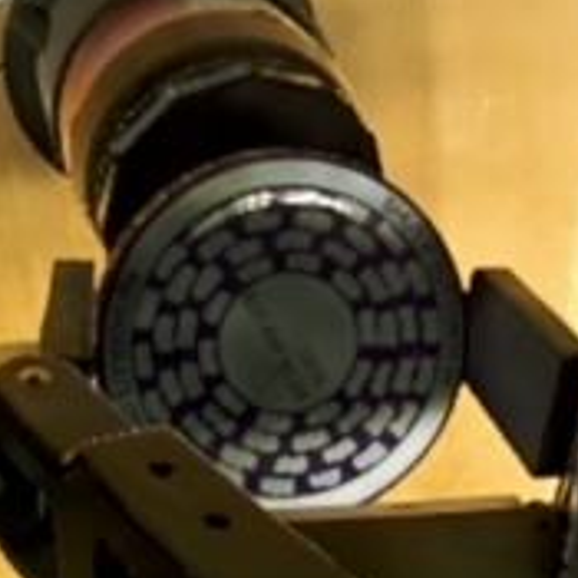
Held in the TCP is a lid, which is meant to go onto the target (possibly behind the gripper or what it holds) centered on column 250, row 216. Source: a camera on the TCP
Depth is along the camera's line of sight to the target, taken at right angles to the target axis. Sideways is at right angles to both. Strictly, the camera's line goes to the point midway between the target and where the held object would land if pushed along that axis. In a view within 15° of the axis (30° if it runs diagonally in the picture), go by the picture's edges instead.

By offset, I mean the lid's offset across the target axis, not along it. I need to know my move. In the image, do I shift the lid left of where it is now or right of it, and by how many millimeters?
Right of it, 5.4 mm
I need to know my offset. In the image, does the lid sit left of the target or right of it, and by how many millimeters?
Left of it, 5.4 mm
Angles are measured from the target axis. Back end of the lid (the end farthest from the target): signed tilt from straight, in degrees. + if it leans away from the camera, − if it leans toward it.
-24°
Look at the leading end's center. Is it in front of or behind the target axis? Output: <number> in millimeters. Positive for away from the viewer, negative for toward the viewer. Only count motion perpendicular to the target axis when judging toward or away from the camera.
+8.1
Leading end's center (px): [280, 338]
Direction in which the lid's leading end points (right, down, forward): [-0.06, 0.15, 0.99]
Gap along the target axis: 32.4 mm
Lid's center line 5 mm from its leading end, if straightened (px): [287, 353]
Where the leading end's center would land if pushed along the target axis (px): [242, 259]
